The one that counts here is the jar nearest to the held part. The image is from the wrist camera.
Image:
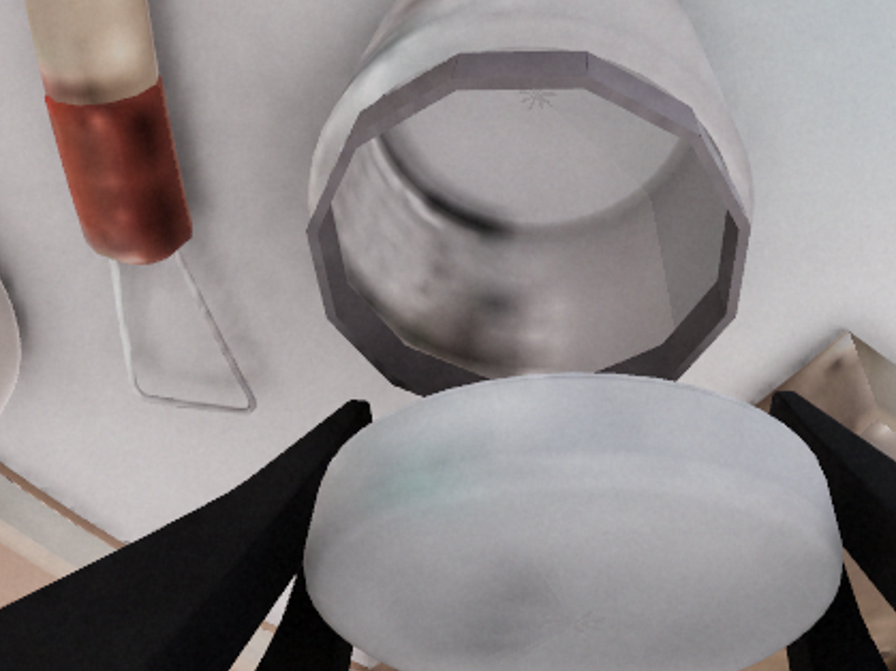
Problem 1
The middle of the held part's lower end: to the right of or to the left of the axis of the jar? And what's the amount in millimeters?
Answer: right, 5.8 mm
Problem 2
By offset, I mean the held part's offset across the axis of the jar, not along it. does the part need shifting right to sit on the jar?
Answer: no
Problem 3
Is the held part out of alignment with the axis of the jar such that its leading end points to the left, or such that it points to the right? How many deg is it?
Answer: 0°
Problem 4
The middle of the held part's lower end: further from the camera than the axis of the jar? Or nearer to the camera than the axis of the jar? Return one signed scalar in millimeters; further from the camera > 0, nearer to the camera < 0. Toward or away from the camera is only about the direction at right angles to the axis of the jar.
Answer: 22.6
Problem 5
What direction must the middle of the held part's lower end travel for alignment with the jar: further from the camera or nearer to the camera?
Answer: nearer
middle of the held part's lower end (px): x=573, y=542
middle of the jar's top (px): x=527, y=278
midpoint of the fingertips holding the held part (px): x=569, y=433
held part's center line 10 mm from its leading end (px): x=573, y=615
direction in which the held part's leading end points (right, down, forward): [0.02, -0.52, 0.86]
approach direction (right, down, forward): [0.02, -0.51, 0.86]
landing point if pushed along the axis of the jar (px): x=571, y=403
